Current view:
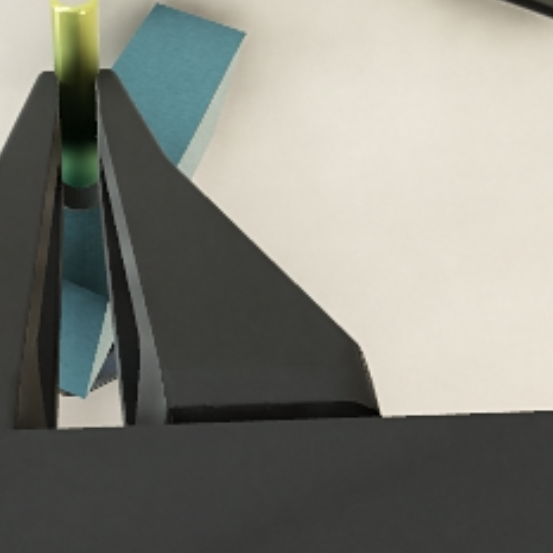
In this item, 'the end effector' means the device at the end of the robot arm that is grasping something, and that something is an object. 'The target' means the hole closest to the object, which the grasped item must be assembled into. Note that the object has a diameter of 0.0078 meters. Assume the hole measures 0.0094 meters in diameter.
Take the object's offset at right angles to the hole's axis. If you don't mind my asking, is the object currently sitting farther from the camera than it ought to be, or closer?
closer

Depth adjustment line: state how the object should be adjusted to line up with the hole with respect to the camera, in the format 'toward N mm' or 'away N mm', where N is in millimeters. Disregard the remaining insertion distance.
away 2.2 mm

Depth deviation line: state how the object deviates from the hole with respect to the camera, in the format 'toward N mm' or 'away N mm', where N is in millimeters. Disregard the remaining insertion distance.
toward 2.2 mm

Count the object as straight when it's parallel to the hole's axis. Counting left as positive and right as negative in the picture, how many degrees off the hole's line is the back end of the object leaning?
7.9°
